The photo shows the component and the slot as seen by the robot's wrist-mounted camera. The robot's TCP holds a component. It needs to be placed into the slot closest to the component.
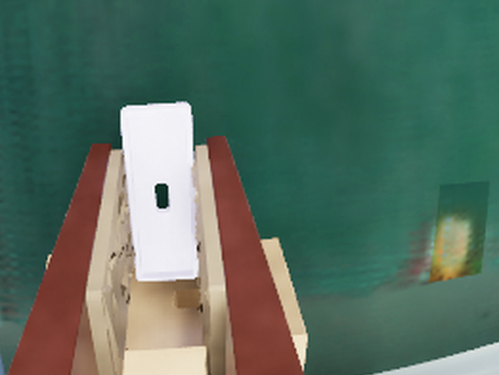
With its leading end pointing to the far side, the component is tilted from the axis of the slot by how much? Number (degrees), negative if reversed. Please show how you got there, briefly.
If it were straight, the component would be seen about 48° from end-on
It's seen about 53° from end-on
Its tail end leans 53 - 48 = 5° to the far side, so its leading end points to the near side
Final answer: -5
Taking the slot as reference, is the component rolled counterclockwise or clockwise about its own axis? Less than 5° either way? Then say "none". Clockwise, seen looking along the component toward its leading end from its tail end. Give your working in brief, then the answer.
Across its leading end, its midline runs from (137, 277) to (198, 274)
Matched to the slot, that would run from (137, 277) to (198, 273)
So it's rolled about 1° clockwise
Final answer: none
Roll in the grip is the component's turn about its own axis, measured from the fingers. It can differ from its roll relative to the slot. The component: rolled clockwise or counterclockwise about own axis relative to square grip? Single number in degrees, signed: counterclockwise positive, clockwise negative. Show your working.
Across its leading end, its midline runs from (137, 277) to (198, 274)
Square in the fingers, that would run from (137, 277) to (199, 274)
So it's rolled about 1° counterclockwise
Final answer: 1
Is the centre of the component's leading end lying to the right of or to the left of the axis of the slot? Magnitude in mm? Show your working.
Leading end at (168, 276), slot at (208, 296)
Gap along the axis ≈ 7.0 mm
Pushed straight in, it lands at (170, 300)
Its miss has a component of 38.6 px left
Scale that way ≈ 4.99 px/mm
Offset = 38.6 / 4.99 = 7.7 mm
Final answer: Left, 7.7 mm
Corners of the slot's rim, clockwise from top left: (172, 290), (242, 284), (245, 302), (173, 308)
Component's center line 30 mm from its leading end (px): (157, 138)
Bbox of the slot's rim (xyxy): [172, 284, 245, 308]
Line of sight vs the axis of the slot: 46°
